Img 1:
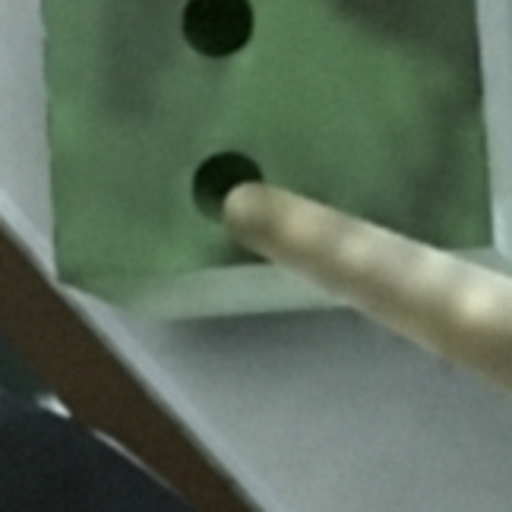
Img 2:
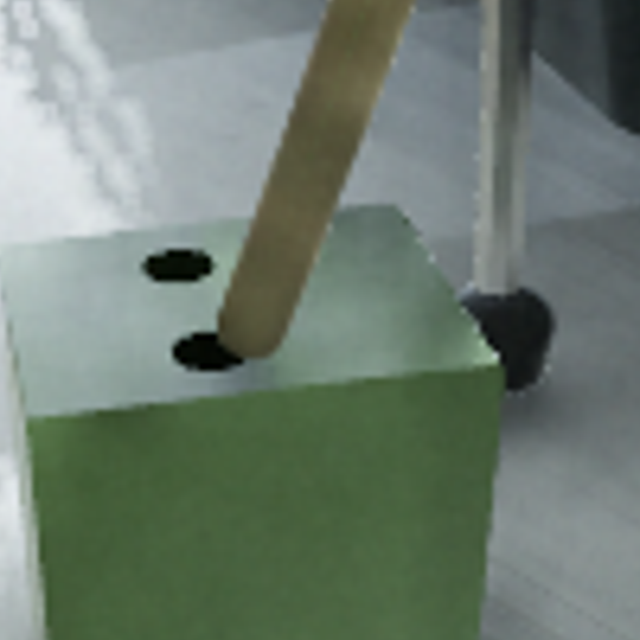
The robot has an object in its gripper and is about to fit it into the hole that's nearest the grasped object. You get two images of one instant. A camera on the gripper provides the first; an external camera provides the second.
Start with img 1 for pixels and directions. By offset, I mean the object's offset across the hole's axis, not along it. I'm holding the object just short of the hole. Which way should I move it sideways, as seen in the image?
Left.
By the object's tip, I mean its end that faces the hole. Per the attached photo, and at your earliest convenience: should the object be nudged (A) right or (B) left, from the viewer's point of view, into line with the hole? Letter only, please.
B
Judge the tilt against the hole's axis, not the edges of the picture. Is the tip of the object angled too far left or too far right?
Too far left
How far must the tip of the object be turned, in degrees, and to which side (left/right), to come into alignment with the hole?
17 degrees, right
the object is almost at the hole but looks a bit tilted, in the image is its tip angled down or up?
its tip is angled up.
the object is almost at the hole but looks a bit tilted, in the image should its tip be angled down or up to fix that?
its tip should be angled down.
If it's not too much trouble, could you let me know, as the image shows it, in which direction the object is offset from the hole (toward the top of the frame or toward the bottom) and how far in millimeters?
Toward the bottom of the frame, 2.6 mm
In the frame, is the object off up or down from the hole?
down
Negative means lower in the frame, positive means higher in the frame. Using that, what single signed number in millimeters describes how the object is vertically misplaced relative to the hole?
-2.6 mm
